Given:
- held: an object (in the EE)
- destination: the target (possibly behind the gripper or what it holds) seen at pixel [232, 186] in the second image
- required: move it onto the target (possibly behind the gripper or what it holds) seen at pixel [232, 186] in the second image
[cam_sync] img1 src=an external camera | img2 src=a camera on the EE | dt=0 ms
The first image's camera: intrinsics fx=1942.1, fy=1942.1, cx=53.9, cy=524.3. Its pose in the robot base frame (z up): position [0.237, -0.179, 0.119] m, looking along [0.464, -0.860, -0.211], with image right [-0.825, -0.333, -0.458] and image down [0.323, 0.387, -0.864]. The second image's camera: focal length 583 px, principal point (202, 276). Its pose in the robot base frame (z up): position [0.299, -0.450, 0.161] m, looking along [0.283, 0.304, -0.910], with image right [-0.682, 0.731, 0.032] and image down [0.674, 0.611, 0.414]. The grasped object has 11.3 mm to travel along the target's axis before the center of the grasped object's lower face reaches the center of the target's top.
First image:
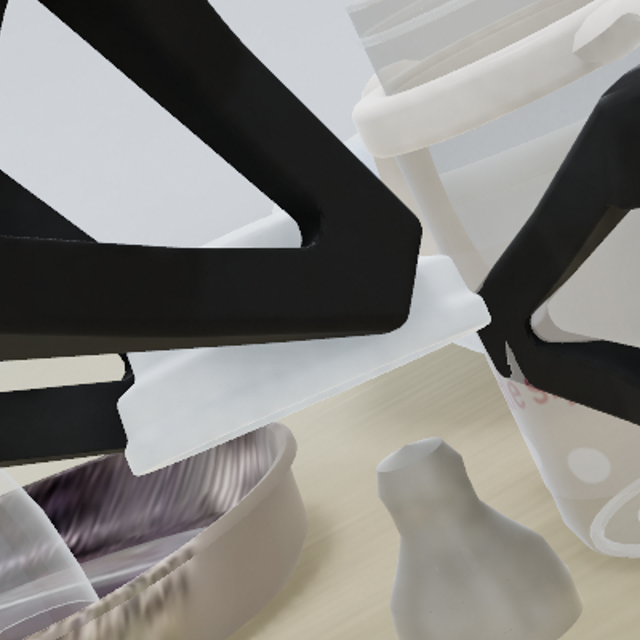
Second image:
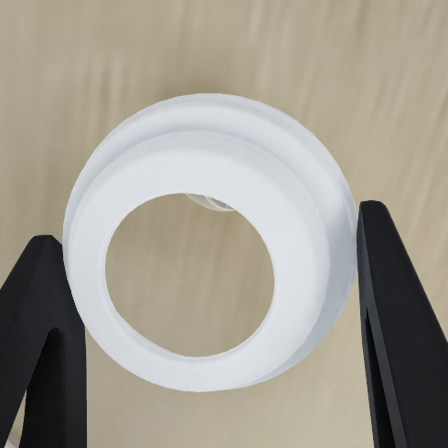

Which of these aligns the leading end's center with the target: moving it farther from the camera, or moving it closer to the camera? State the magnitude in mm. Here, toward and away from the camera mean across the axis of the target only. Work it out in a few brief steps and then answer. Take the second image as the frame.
The second image: leading end at (211, 243), target at (232, 186)
The first image: leading end at (311, 402), target at (407, 450)
Let g be the gap along the axis, d the offset away from the second image's camera, and s the offset to the right in the second image
s ≈ -6.0 mm
In the second image it looks 8.6 mm out along the axis: 0.28 g + 0.95 d + 0.09 s = 8.6
In the first image it looks 11.2 mm out along the axis: 0.97 g - 0.15 d - 0.21 s = 11.2
Solving: g = 11.2 mm, d = 6.3 mm
So: Closer, 6.3 mm
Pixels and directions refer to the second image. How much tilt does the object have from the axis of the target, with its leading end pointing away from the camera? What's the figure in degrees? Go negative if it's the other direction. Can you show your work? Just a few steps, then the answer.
Leading end at (211, 243)
20 mm back along its center line: (190, 274)
If it were straight, that would be at (217, 292)
The difference has a component of 20.7 px closer to the camera
At about 6.11 px/mm, that's 20.7 / 6.11 = 3.4 mm
Its rear end leans asin(3.4 / 20) = 10° that way, so its leading end points farther from the camera
So: 10
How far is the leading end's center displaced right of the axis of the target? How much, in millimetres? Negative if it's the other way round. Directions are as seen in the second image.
-6.0
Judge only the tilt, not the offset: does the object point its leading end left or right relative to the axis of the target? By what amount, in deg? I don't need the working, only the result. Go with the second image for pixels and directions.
Right, 9°
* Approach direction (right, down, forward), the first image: [0.46, 0.86, 0.21]
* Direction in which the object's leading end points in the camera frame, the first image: [0.40, 0.92, -0.01]
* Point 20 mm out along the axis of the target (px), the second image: (242, 220)
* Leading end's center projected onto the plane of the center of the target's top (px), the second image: (208, 222)
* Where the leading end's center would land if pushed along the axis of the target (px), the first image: (347, 475)
